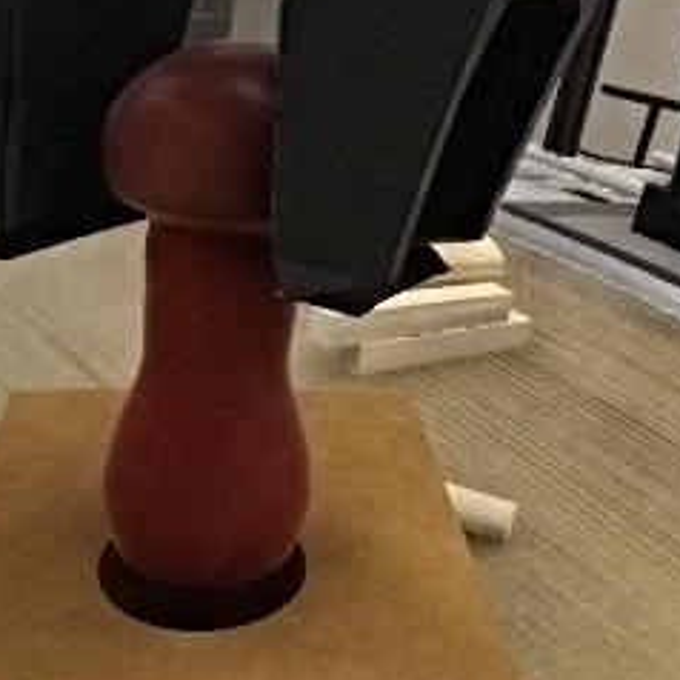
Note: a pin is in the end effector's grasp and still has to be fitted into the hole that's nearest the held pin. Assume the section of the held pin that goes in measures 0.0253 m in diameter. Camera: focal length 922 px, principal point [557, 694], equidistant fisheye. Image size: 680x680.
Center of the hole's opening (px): [201, 563]
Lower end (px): [204, 533]
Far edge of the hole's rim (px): [202, 506]
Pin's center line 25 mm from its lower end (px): [216, 343]
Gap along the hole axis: 3.1 mm
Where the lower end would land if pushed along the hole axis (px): [204, 554]
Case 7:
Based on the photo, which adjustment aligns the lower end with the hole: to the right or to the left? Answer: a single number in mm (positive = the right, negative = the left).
-0.3
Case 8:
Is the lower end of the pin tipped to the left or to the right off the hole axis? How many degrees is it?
Left, 1.3 degrees
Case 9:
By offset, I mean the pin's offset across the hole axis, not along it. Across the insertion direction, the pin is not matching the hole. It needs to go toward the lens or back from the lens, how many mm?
Toward the lens, 1.9 mm.
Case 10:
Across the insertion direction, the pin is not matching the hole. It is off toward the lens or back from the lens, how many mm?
Back from the lens, 1.9 mm.
